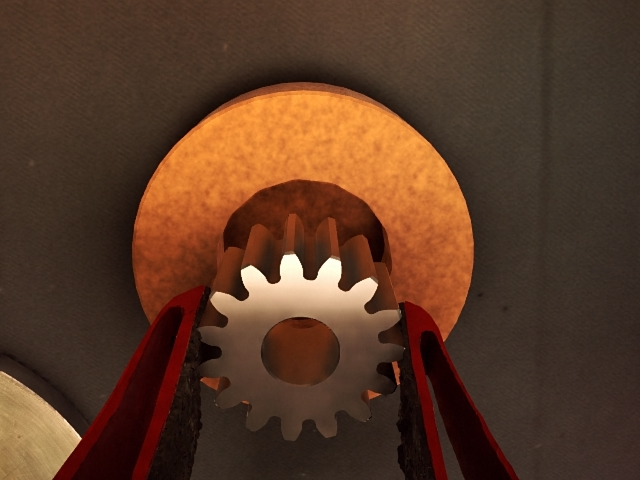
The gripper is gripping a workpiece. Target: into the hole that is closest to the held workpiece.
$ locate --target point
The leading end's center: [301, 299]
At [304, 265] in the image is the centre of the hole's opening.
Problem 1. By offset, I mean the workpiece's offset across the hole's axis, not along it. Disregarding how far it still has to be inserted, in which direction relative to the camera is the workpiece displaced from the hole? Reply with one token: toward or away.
away
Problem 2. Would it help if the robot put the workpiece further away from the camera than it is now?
No
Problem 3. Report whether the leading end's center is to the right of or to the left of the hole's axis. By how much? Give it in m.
Left, 0.0008 m
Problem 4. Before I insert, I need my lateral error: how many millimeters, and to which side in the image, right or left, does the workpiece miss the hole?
0.8 mm, left
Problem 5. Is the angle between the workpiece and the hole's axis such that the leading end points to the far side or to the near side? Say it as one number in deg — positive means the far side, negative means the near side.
-1
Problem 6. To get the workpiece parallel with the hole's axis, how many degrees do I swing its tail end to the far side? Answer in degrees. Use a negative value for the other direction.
-1
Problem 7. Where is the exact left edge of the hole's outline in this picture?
[215, 267]
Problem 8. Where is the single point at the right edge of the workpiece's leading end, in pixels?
[391, 297]
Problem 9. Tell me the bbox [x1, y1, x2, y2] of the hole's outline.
[217, 179, 392, 344]
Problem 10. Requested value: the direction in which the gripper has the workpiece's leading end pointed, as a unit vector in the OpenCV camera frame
[-0.02, -0.33, 0.94]
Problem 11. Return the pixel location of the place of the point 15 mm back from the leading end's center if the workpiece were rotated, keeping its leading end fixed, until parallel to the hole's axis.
[302, 327]
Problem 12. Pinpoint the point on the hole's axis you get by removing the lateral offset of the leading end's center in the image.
[304, 285]
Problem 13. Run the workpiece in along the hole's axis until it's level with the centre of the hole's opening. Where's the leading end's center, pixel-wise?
[301, 277]
